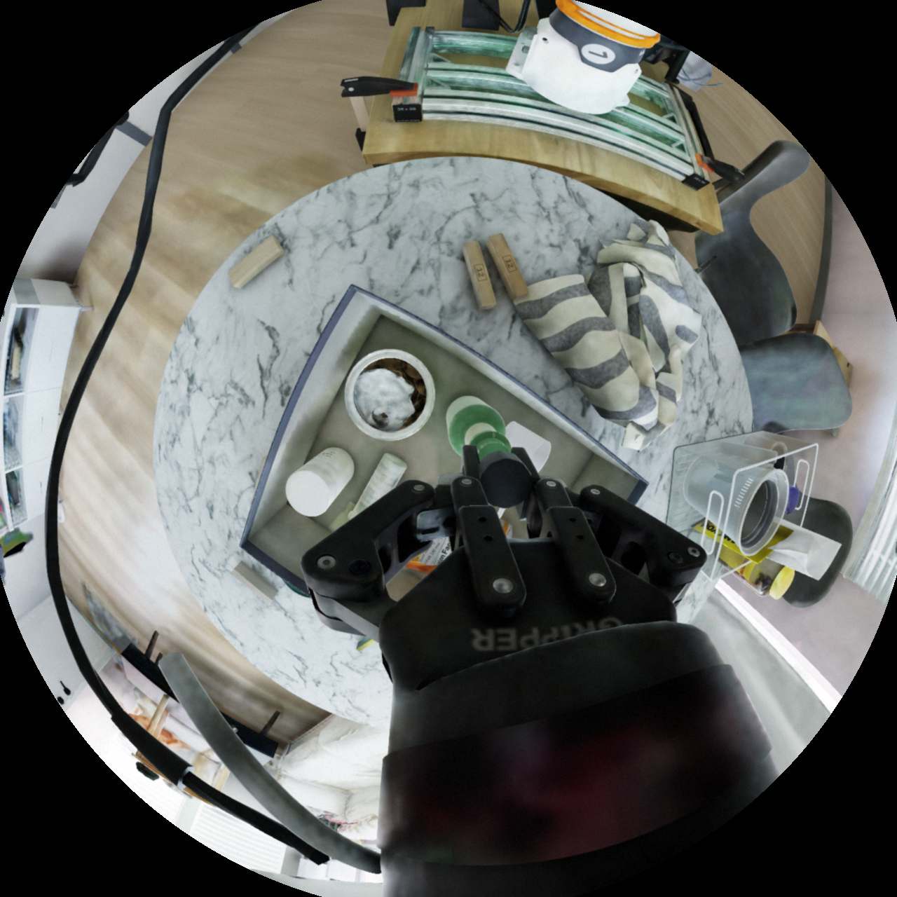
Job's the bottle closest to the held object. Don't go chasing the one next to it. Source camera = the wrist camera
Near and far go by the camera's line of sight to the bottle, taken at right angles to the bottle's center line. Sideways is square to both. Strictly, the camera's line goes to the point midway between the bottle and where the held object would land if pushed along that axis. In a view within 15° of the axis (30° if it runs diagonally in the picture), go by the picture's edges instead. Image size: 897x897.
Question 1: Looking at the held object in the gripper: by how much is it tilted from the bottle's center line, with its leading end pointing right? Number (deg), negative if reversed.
+1
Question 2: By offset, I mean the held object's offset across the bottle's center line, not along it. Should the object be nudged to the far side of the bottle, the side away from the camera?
Yes
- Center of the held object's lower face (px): [500, 474]
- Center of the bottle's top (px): [494, 460]
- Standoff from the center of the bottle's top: 37.2 mm
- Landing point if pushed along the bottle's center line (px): [488, 453]
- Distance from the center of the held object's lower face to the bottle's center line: 5.3 mm
